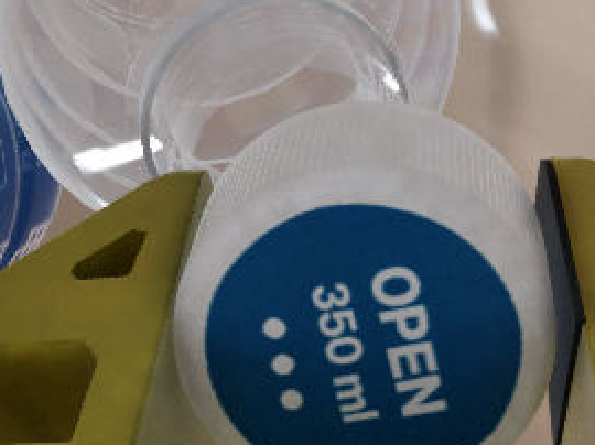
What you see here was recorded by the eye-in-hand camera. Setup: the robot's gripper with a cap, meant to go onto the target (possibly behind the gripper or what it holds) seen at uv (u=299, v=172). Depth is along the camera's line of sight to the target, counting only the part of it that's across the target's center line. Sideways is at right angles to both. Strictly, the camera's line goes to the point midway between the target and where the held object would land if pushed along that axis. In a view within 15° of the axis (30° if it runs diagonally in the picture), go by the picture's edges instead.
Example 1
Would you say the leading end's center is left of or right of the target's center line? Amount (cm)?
right, 0.24 cm
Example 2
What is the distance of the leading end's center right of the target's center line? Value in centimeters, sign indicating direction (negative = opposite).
0.24
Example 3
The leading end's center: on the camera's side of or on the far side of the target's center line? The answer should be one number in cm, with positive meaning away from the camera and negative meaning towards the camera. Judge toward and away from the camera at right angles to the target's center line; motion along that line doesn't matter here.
0.13
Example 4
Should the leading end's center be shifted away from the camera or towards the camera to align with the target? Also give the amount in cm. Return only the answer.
towards, 0.13 cm
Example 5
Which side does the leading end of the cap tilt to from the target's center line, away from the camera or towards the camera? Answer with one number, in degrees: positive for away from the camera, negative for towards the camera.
7
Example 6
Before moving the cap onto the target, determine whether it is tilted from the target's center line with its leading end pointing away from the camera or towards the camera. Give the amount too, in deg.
away, 7°
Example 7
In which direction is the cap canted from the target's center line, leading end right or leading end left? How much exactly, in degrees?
right, 14°
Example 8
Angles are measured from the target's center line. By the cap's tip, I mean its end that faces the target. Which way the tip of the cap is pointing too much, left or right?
It points too much to the right.
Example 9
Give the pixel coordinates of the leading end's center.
[370, 263]
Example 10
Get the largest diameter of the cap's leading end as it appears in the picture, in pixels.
346 px
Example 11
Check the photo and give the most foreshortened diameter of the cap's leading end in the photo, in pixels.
312 px
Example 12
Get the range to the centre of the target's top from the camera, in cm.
12.9 cm
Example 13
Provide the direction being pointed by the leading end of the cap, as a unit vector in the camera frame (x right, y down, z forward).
[0.01, -0.29, 0.96]
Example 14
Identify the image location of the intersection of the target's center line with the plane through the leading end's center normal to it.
[340, 263]
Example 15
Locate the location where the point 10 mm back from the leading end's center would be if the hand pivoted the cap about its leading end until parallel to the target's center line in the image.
[399, 320]
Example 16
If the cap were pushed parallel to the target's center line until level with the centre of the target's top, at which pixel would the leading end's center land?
[325, 172]
